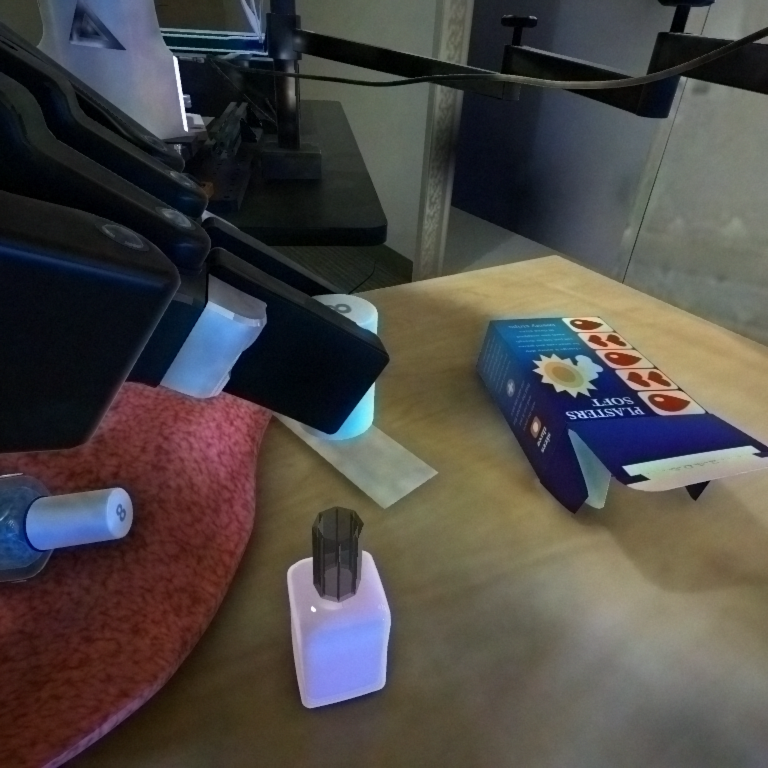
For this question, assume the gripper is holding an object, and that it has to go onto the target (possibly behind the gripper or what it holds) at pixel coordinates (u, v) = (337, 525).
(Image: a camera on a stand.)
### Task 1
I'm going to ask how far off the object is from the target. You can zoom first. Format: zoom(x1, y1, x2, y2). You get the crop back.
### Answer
zoom(190, 300, 510, 620)
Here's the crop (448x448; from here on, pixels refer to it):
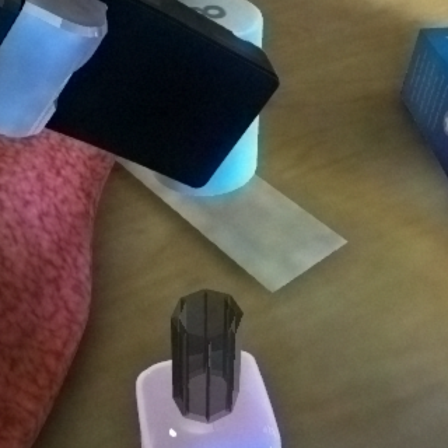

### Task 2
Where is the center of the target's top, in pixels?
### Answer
(207, 315)

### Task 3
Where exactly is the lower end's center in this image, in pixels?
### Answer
(203, 163)

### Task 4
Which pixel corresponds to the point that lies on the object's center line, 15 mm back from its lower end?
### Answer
(204, 85)

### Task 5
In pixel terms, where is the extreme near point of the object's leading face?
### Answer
(203, 196)

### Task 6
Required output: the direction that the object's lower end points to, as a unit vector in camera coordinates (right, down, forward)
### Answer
[-0.06, 0.84, 0.54]

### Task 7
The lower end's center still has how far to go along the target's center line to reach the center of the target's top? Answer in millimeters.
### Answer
33.3 mm

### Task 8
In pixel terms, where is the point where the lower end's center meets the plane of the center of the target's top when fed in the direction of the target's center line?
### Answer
(203, 302)

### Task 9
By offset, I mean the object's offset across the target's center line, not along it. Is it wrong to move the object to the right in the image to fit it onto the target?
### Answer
No

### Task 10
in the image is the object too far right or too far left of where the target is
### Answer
too far left

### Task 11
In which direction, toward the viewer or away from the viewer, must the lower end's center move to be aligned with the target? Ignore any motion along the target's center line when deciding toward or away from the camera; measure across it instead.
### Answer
toward

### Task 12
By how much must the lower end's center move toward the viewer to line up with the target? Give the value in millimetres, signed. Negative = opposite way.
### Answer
3.3
